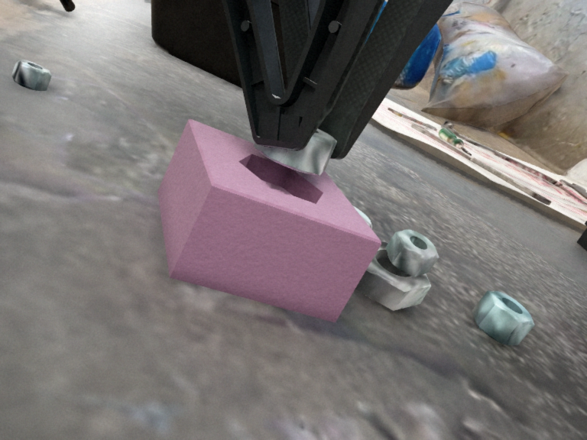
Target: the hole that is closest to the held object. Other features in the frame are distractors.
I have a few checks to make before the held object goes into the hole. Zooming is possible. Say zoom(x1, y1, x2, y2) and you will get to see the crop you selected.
zoom(190, 100, 340, 250)
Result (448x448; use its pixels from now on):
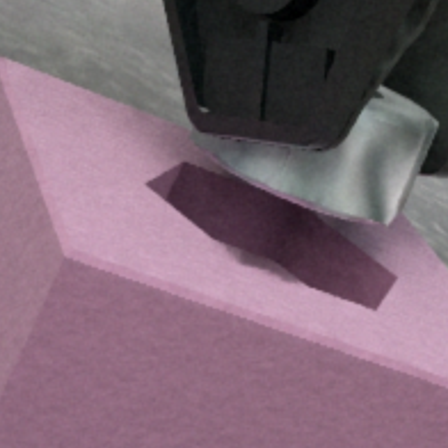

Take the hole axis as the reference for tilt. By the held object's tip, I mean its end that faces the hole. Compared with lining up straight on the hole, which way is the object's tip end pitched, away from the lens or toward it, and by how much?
Toward the lens, 3°

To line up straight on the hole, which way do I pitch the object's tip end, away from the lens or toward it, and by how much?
Away from the lens, 3°

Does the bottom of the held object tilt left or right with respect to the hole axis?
right

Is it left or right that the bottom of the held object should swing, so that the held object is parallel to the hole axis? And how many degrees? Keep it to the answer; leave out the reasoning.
5° left

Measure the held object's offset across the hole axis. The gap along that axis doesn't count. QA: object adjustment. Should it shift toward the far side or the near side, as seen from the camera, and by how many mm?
Near side, 8 mm

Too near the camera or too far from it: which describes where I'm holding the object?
Too far from it.
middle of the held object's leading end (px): x=295, y=182
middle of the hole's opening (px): x=275, y=232
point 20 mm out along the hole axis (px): x=381, y=22
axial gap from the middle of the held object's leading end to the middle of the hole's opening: 3 mm
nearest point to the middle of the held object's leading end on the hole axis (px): x=289, y=204
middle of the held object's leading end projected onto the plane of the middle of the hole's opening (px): x=282, y=208
